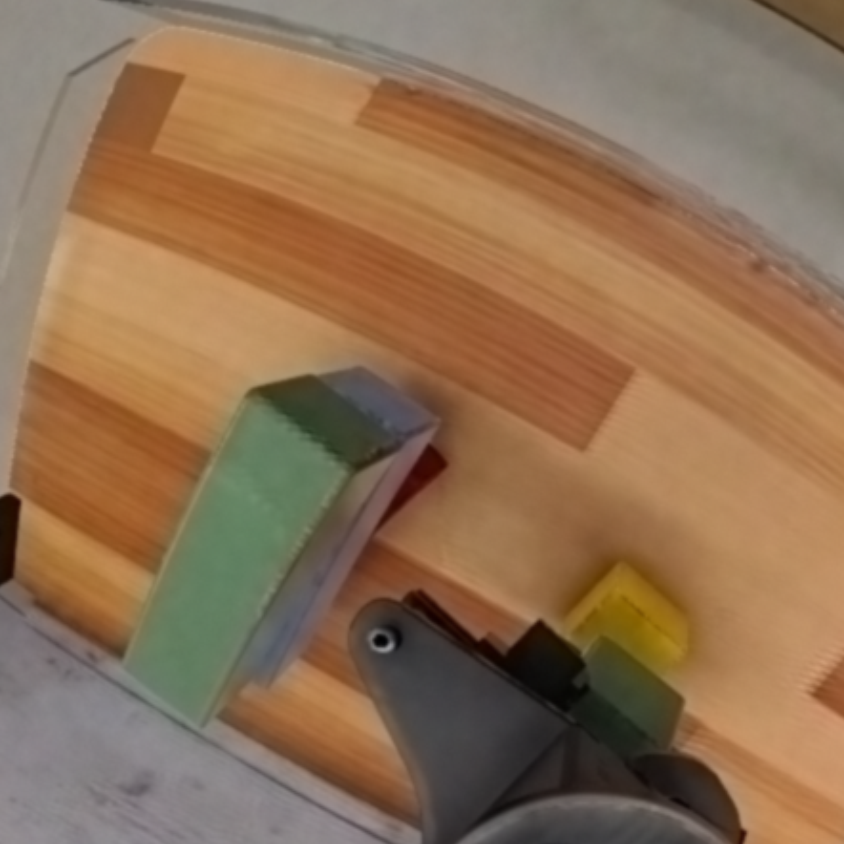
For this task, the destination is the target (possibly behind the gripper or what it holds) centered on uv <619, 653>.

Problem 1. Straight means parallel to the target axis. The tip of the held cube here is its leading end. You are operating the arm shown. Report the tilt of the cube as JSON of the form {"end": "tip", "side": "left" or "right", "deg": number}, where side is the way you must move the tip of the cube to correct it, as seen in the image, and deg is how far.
{"end": "tip", "side": "left", "deg": 9}
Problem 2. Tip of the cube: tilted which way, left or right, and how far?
9° to the right
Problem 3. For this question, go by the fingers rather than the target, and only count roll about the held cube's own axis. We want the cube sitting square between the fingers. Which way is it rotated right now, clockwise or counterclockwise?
Right now it's rotated counterclockwise, by 5°.
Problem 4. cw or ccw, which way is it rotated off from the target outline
ccw
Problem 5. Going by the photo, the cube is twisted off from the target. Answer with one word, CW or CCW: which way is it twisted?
CCW
